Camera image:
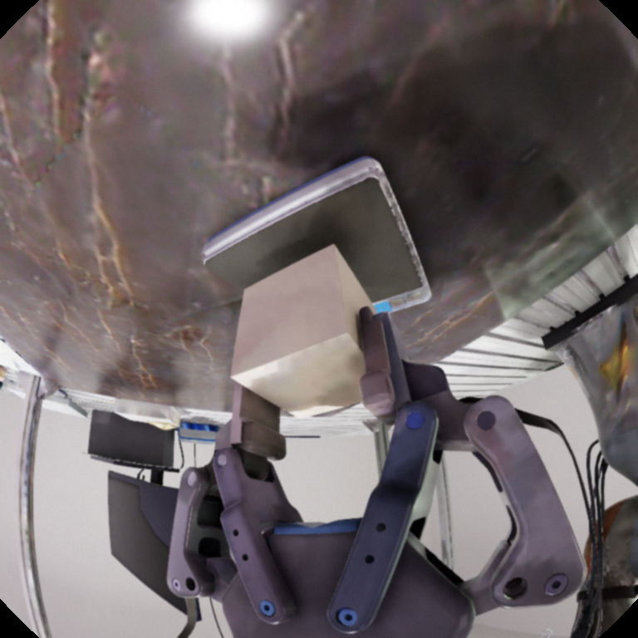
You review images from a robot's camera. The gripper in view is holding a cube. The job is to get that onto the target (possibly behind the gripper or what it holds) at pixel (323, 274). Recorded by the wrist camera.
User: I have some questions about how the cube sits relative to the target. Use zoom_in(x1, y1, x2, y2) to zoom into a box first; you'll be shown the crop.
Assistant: zoom_in(150, 20, 540, 410)
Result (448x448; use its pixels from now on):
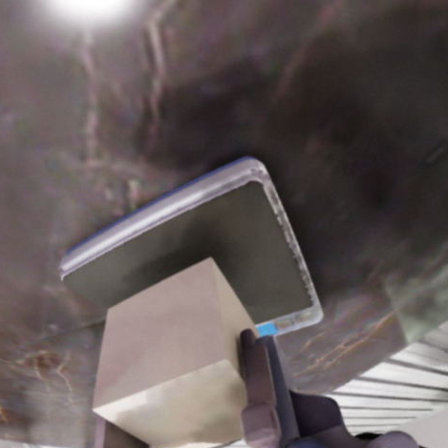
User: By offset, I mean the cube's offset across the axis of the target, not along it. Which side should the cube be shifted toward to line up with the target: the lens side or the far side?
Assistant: the far side
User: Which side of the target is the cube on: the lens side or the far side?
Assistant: the lens side
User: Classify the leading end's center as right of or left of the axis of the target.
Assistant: Left
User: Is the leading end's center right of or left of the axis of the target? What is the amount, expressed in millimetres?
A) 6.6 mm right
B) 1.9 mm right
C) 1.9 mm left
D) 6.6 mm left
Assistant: D
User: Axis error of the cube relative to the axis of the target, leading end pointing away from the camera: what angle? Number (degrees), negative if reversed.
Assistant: 12
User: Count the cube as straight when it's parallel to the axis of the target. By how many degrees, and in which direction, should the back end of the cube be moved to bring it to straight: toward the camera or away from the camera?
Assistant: 12°, away from the camera
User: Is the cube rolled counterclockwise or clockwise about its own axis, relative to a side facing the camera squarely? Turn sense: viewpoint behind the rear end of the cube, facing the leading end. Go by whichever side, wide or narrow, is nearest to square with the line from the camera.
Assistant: Counterclockwise
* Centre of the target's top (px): x=199, y=291
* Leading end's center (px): x=187, y=320
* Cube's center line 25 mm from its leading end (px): x=189, y=365
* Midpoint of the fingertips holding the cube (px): x=186, y=374
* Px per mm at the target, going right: 2.0
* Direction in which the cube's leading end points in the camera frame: [-0.05, -0.75, 0.66]
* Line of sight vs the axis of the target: 52 degrees
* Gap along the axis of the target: 20.5 mm
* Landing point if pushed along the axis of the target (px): x=185, y=285
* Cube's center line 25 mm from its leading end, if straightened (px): x=190, y=371
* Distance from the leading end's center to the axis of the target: 8.8 mm
